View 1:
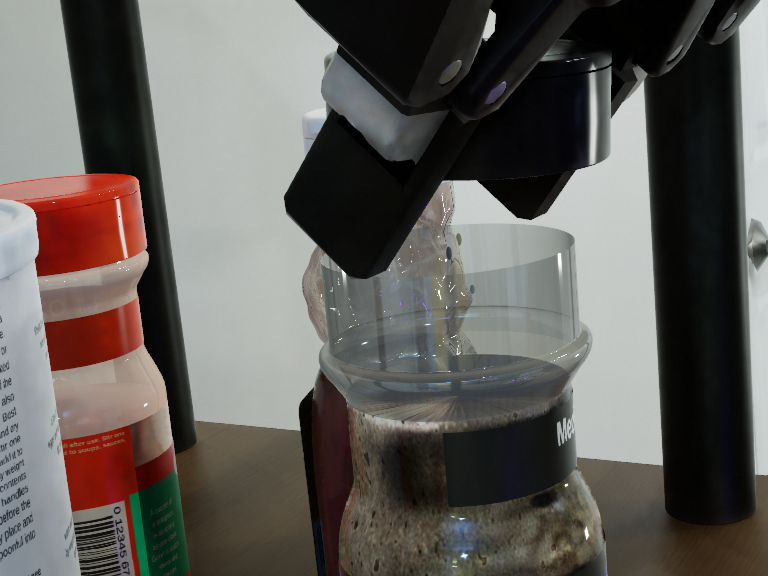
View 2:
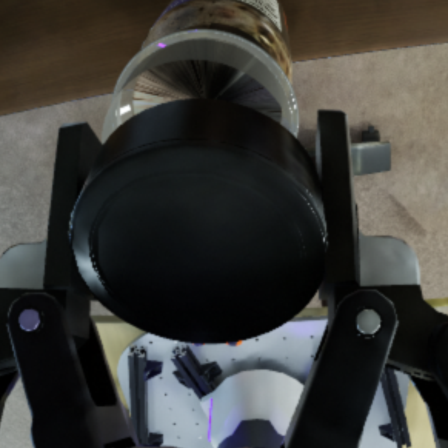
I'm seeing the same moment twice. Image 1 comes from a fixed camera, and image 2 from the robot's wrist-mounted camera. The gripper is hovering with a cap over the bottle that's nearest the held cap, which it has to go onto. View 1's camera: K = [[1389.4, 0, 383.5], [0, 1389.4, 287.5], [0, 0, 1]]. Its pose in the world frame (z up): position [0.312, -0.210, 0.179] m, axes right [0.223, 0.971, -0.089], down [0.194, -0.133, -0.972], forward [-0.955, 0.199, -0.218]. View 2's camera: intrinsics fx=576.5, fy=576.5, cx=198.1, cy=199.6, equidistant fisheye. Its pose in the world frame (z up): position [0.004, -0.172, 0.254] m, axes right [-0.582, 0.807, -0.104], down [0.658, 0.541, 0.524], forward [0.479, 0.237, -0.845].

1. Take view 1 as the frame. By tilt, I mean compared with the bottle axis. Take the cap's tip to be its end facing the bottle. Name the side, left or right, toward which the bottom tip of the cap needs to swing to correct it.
right

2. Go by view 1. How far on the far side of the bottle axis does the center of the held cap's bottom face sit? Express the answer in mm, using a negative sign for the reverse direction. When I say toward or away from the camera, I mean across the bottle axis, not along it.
0

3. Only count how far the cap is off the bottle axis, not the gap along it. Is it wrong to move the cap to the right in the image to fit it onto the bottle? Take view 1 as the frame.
Yes

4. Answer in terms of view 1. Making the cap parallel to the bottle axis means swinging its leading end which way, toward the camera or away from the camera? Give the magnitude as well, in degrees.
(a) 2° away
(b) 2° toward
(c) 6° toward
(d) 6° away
b
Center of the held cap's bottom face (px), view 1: [468, 154]
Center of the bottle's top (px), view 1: [453, 336]
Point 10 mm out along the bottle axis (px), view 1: [449, 285]
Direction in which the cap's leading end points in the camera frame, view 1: [0.03, 0.97, 0.26]
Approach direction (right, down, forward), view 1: [0.09, 0.97, 0.22]
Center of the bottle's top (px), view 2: [203, 123]
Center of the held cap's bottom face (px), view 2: [204, 203]
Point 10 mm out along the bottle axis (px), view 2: [199, 139]
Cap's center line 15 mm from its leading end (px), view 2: [198, 247]
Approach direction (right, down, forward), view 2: [0.10, -0.52, 0.85]
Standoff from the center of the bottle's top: 34 mm
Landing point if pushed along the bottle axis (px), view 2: [216, 137]
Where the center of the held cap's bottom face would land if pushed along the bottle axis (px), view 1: [481, 334]

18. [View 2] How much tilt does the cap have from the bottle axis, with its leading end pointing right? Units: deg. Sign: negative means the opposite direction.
-1
